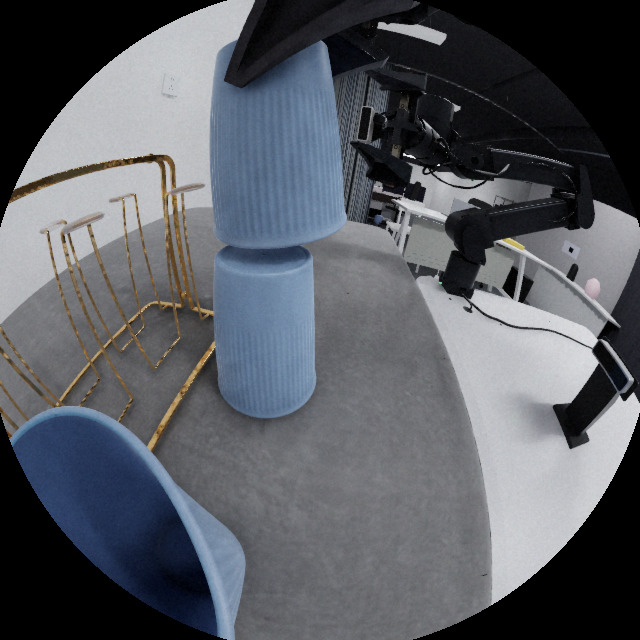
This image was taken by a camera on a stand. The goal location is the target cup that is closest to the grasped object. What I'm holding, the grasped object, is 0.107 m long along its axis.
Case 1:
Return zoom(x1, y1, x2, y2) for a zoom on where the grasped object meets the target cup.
zoom(50, 0, 420, 370)
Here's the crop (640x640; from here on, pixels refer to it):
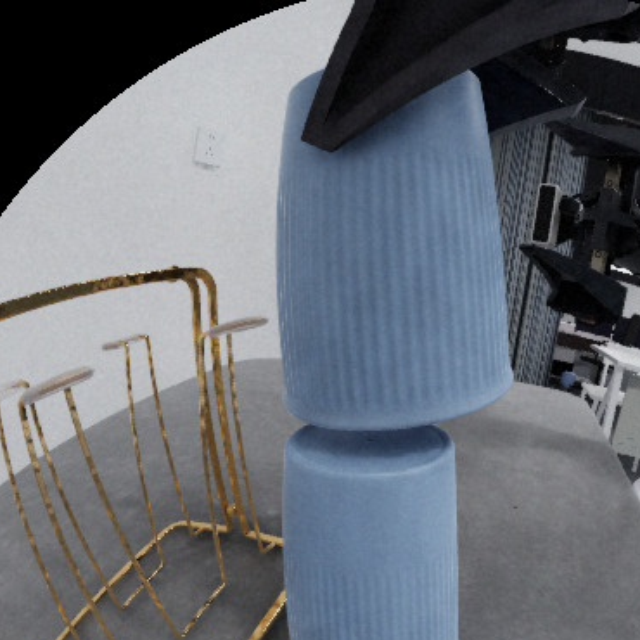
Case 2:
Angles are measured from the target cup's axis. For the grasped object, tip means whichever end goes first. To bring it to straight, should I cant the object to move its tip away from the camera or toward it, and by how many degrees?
Tip toward the camera, 9°
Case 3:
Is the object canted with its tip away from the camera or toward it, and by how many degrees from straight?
Tip away from the camera, 9°
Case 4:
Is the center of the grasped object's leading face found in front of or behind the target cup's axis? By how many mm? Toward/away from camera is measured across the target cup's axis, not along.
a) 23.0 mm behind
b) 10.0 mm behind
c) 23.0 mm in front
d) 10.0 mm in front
a
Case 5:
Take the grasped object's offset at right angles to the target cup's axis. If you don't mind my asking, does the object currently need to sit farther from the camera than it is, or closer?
closer
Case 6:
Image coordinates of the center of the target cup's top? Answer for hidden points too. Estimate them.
(369, 437)
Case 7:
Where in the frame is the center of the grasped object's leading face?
(397, 376)
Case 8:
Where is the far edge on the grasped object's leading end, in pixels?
(394, 344)
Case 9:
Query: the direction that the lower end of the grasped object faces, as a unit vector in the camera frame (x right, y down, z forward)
[-0.01, 0.68, 0.74]
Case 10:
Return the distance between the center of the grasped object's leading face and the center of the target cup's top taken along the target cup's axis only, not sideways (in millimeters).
15.9
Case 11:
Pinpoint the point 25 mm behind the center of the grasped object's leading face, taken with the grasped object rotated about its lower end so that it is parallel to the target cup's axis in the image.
(402, 310)
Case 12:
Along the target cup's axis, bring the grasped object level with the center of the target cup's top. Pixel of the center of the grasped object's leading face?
(394, 416)
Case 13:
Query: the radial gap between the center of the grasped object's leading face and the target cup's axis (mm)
24.5
